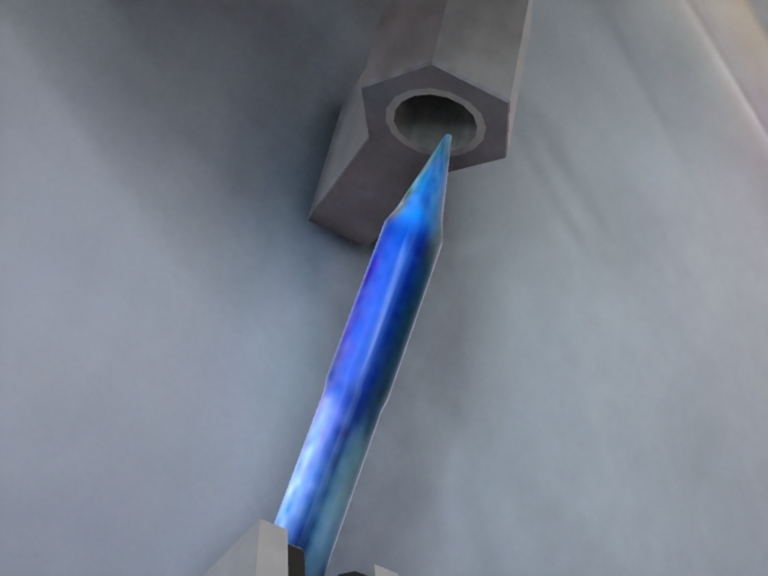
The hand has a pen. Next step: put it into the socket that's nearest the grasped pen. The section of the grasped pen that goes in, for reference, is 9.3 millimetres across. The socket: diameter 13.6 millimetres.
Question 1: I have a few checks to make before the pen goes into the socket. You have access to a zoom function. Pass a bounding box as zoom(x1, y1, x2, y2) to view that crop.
zoom(300, 70, 560, 330)
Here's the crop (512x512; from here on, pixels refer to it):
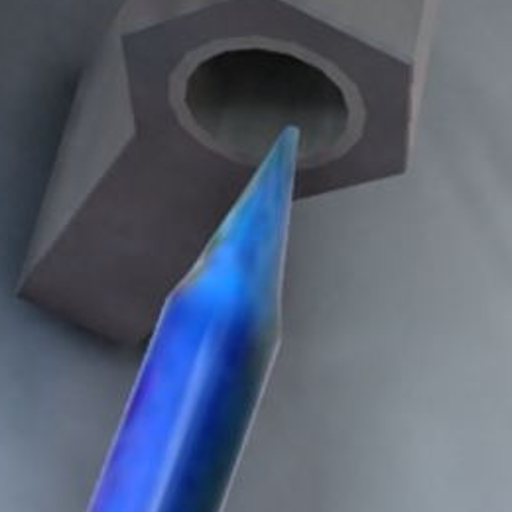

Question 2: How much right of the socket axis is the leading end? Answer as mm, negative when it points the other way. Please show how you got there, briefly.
Leading end at (292, 129), socket at (266, 106)
Gap along the axis ≈ 2.7 mm
Pushed straight in, it lands at (297, 104)
Its miss has a component of 30.5 px right
Scale that way ≈ 12.11 px/mm
Offset = 30.5 / 12.11 = 2.5 mm
=> +2.5

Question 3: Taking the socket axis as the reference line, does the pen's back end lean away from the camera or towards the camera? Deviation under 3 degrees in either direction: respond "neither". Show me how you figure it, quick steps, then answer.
Leading end at (292, 129)
30 mm back along its center line: (176, 458)
If it were straight, that would be at (221, 445)
The difference has a component of 29.0 px away from the camera
At about 6.33 px/mm, that's 29.0 / 6.33 = 4.6 mm
Its back end leans asin(4.6 / 30) = 9° that way, so its leading end points towards the camera
=> away

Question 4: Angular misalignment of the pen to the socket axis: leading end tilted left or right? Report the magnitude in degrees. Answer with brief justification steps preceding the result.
Leading end at (292, 129)
30 mm back along its center line: (176, 458)
If it were straight, that would be at (221, 445)
The difference has a component of 40.3 px left
At about 13.41 px/mm, that's 40.3 / 13.41 = 3.0 mm
Its back end leans asin(3.0 / 30) = 6° that way, so its leading end points right
=> right, 6 degrees

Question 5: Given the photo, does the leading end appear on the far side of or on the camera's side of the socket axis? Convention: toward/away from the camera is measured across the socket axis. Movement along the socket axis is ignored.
camera's side

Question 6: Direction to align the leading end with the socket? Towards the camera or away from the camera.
away

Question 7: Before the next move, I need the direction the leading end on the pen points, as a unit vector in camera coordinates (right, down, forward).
[0.32, -0.89, 0.34]

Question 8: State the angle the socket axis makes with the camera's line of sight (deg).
51 degrees
